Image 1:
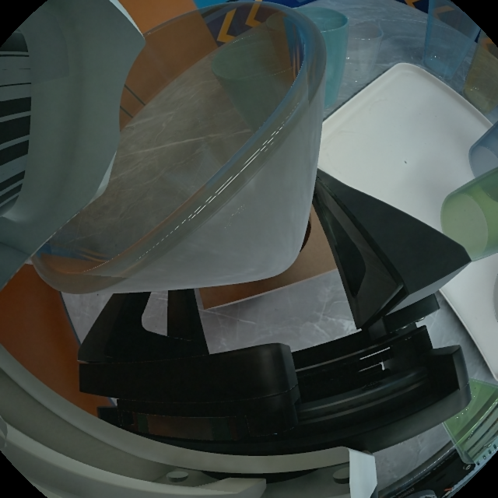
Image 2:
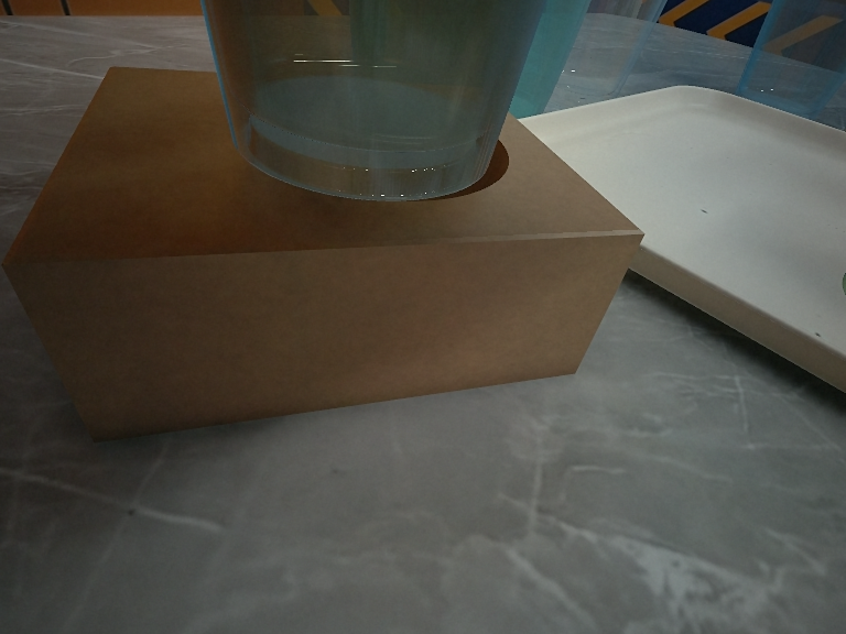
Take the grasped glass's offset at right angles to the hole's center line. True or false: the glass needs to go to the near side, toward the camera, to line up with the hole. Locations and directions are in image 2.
False
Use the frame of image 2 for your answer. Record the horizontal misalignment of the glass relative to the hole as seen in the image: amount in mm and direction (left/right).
3 mm left
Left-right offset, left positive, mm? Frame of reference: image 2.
3 mm
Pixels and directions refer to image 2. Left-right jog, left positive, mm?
-3 mm
